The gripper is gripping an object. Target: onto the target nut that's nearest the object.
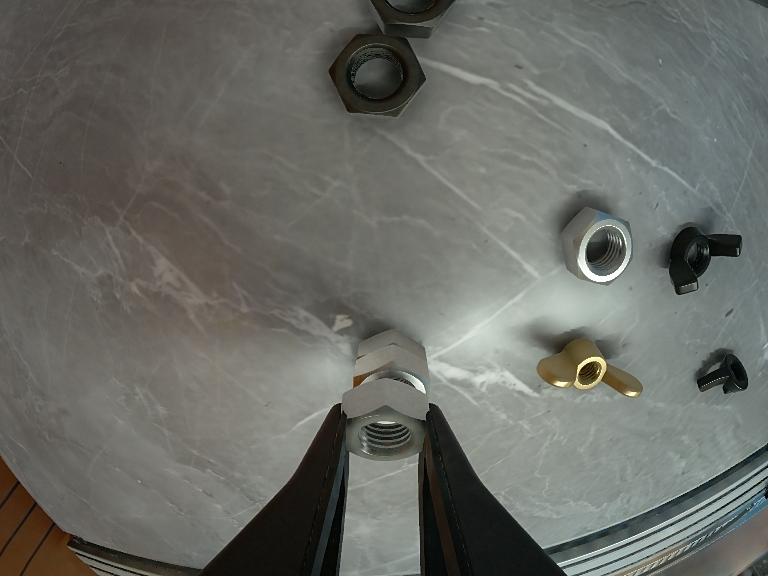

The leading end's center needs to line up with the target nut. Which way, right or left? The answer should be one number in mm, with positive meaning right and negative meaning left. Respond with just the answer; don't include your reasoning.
1.7
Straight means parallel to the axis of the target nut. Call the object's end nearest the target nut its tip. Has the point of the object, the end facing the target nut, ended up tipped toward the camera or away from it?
Toward the camera
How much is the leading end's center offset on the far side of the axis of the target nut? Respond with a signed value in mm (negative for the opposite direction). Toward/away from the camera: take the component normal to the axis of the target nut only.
-2.5
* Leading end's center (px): [384, 406]
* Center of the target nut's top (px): [390, 399]
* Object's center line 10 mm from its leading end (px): [384, 434]
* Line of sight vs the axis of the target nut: 38°
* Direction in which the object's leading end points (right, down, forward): [0.01, -0.53, 0.85]
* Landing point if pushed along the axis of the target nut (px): [385, 392]
